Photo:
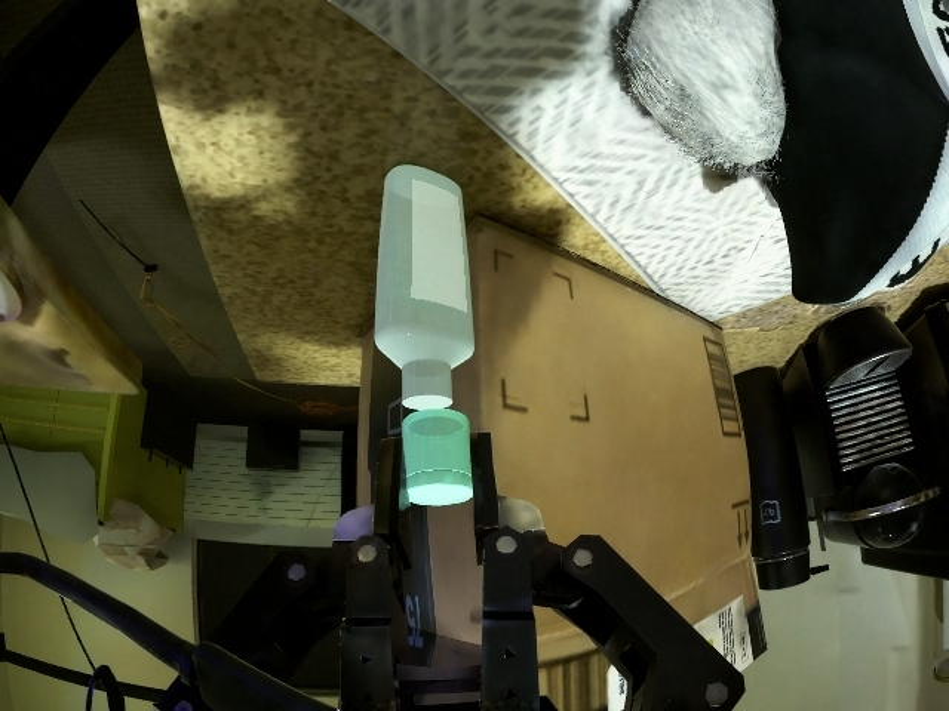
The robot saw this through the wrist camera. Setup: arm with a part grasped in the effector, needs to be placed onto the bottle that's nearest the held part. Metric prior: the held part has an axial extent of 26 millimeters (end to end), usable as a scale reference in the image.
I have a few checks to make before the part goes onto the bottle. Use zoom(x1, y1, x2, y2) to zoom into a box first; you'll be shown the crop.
zoom(320, 350, 510, 540)
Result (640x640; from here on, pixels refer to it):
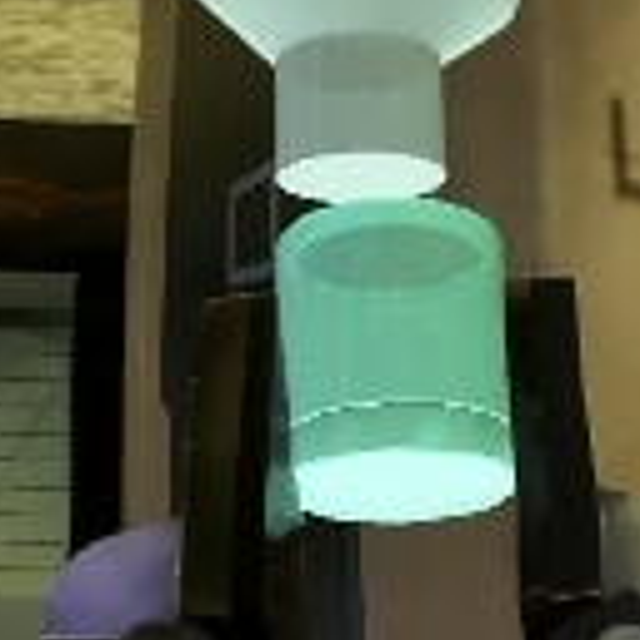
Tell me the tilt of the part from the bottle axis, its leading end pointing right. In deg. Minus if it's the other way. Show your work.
Leading end at (389, 247)
20 mm back along its center line: (397, 435)
If it were straight, that would be at (397, 445)
The difference has a component of 0.0 px left
At about 10.52 px/mm, that's 0.0 / 10.52 = 0.0 mm
Its rear end leans asin(0.0 / 20) = 0° that way
Answer: 0
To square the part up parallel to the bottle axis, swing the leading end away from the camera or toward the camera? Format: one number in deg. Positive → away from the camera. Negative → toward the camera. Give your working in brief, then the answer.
If it were straight, the part would be seen about 75° from end-on
It's seen about 64° from end-on
Its rear end leans 75 - 64 = 11° toward the camera, so its leading end points away from the camera
Answer: -11
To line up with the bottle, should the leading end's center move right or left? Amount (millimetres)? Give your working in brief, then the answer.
Leading end at (389, 247), bottle at (361, 178)
Gap along the axis ≈ 8.4 mm
Pushed straight on, it lands at (386, 168)
Its miss has a component of 24.9 px right
Scale that way ≈ 9.77 px/mm
Offset = 24.9 / 9.77 = 2.5 mm
Answer: Left, 2.5 mm
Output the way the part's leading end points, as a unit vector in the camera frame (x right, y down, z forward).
[-0.08, -0.82, 0.57]
